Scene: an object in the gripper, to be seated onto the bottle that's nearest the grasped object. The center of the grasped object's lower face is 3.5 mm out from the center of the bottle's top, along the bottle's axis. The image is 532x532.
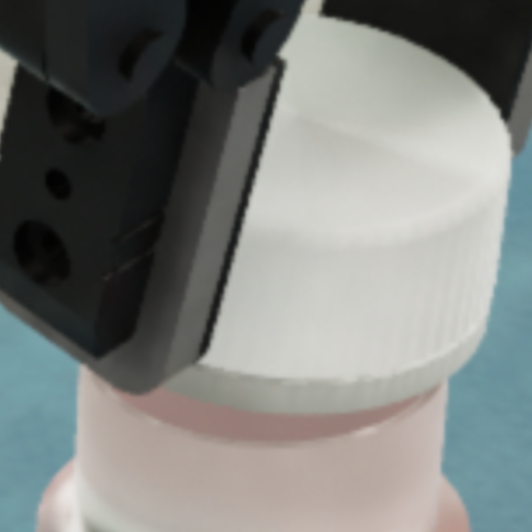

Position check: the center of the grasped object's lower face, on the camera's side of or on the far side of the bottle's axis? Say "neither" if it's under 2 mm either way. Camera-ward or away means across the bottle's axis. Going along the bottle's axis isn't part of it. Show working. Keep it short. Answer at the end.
Lower end at (269, 290), bottle at (265, 347)
Gap along the axis ≈ 3.5 mm
Pushed straight on, it lands at (268, 322)
Its miss has a component of 25.1 px away from the camera
Scale that way ≈ 5.66 px/mm
Offset = 25.1 / 5.66 = 4.4 mm
Final answer: Far side

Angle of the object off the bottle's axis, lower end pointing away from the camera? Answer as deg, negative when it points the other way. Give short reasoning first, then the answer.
If it were straight, the object would be seen about 58° from end-on
It's seen about 56° from end-on
Its back end leans 58 - 56 = 2° towards the camera, so its lower end points away from the camera
Final answer: 2

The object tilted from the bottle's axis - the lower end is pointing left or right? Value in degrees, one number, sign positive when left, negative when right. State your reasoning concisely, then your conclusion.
Lower end at (269, 290)
10 mm back along its center line: (281, 202)
If it were straight, that would be at (274, 199)
The difference has a component of 7.3 px right
At about 10.76 px/mm, that's 7.3 / 10.76 = 0.7 mm
Its back end leans asin(0.7 / 10) = 4° that way, so its lower end points left
Final answer: 4
